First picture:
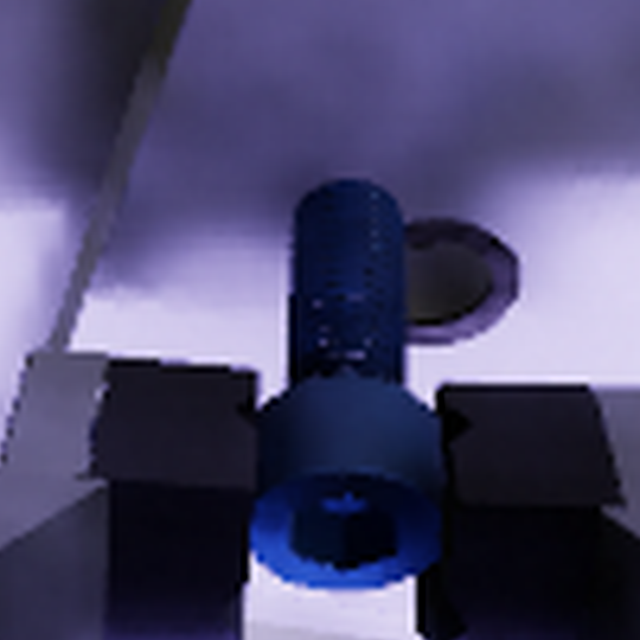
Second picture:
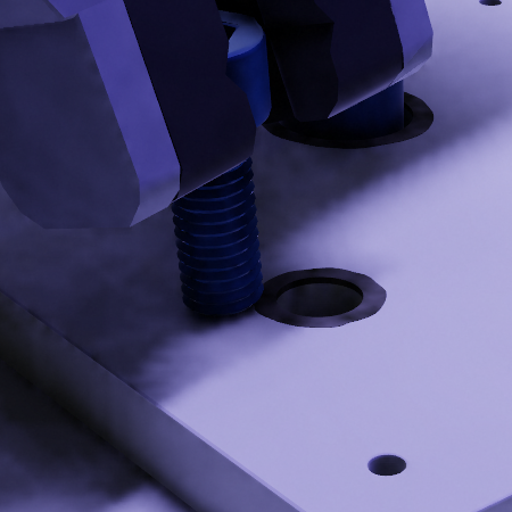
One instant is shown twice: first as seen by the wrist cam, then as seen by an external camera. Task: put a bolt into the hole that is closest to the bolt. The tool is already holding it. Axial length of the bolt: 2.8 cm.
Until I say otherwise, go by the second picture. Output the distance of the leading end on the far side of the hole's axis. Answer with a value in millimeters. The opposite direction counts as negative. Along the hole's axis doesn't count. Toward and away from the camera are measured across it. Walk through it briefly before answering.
The second picture: leading end at (223, 296), hole at (319, 296)
The first picture: leading end at (348, 221), hole at (432, 284)
Let g be the gap along the axis, d the offset away from the second picture's camera, and s the offset to the right in the second picture
s ≈ -9.5 mm
In the second picture it looks 0.2 mm out along the axis: 0.89 g + 0.46 d + 0.01 s = 0.2
In the first picture it looks -5.3 mm across the axis (right is positive): 0.86 d + 0.52 s = -5.3
Solving: g = 0.5 mm, d = -0.4 mm
Answer: -0.4
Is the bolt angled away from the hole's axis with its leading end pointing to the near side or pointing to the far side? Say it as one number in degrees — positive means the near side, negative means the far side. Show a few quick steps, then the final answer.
Leading end at (223, 296)
10 mm back along its center line: (214, 208)
If it were straight, that would be at (217, 205)
The difference has a component of 2.6 px to the near side
At about 4.33 px/mm, that's 2.6 / 4.33 = 0.6 mm
Its tail end leans asin(0.6 / 10) = 3° that way, so its leading end points to the far side
Answer: -3
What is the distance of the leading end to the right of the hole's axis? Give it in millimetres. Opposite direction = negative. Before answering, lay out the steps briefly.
Leading end at (223, 296), hole at (319, 296)
Gap along the axis ≈ 0.6 mm
Pushed straight in, it lands at (224, 302)
Its miss has a component of 96.0 px left
Scale that way ≈ 10.07 px/mm
Offset = 96.0 / 10.07 = 9.5 mm
Answer: -9.5
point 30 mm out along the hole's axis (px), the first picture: (473, 614)
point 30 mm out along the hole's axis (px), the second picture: (308, 10)
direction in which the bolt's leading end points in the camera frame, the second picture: [-0.05, 0.81, 0.58]
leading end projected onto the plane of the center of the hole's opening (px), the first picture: (348, 215)
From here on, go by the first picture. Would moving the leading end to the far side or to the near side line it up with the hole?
far side
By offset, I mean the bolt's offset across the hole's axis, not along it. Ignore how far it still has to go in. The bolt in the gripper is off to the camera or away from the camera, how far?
To the camera, 7.8 mm.
